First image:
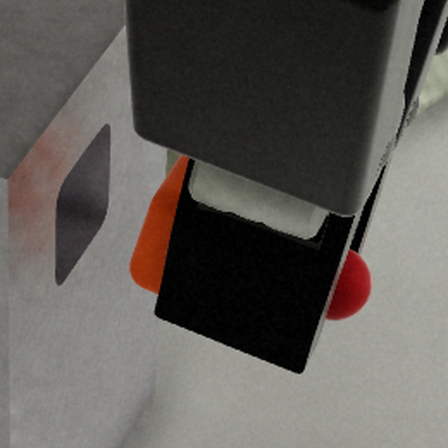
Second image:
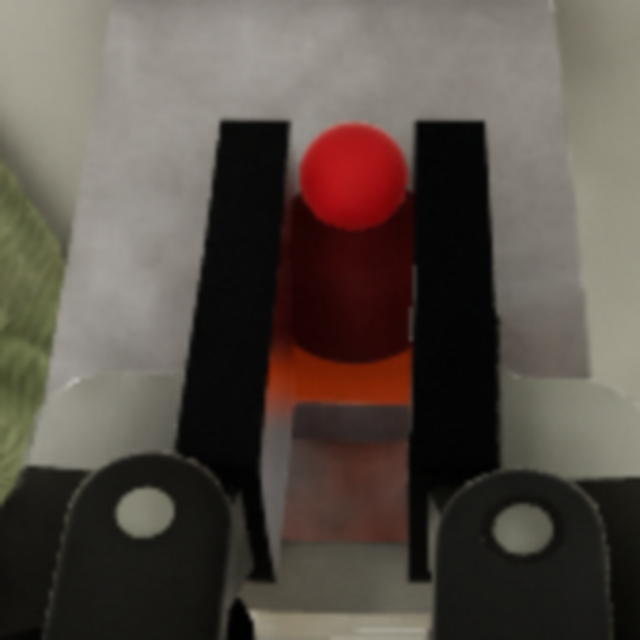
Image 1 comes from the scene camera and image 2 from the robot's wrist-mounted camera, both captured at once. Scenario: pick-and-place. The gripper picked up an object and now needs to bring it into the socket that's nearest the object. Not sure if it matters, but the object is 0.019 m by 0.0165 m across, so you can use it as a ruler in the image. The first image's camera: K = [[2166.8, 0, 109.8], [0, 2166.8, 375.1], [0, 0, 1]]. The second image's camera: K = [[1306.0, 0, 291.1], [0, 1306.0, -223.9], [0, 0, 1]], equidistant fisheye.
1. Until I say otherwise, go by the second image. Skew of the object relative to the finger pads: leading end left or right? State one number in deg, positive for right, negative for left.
0
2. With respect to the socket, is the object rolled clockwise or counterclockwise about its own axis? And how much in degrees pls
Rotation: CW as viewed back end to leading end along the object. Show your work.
Across its leading end, its midline runs from (269, 351) to (444, 354)
Matched to the socket, that would run from (268, 352) to (444, 353)
So it's rolled about 1° clockwise
So: Clockwise, 1 deg
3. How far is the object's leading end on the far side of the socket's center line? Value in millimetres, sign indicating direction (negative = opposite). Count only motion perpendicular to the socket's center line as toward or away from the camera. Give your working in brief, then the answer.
The second image: leading end at (356, 353), socket at (359, 371)
The first image: leading end at (157, 204), socket at (83, 203)
Let g be the gap along the axis, d the offset away from the second image's camera, and s the offset to the right in the second image
s ≈ -0.3 mm
In the second image it looks 1.9 mm out along the axis: 0.42 g + 0.91 d = 1.9
In the first image it looks 9.7 mm out along the axis: 0.95 g + 0.19 d - 0.23 s = 9.7
Solving: g = 10.7 mm, d = -2.9 mm
So: -2.9
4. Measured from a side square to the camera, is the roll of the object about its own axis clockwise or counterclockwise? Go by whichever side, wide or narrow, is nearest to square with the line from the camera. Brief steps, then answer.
Across its leading end, its midline runs from (269, 351) to (444, 354)
Square to the camera, that would run from (268, 354) to (444, 351)
So it's rolled about 3° clockwise
So: Clockwise
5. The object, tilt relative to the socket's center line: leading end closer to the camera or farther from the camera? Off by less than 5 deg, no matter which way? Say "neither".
Closer
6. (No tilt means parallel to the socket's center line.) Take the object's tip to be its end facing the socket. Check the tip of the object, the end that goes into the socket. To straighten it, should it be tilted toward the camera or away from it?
Away from it
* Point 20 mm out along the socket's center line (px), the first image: (222, 238)
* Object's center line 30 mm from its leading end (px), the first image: (361, 296)
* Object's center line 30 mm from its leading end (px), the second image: (353, 142)
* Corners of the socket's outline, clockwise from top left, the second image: (274, 303), (447, 304), (450, 441), (265, 439)
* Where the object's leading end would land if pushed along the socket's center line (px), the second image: (357, 393)
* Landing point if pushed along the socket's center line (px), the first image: (84, 186)
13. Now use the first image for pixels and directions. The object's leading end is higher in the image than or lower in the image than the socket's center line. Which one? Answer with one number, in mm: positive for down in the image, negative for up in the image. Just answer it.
-2.4
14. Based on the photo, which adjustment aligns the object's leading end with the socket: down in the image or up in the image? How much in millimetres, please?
Down, 2.4 mm
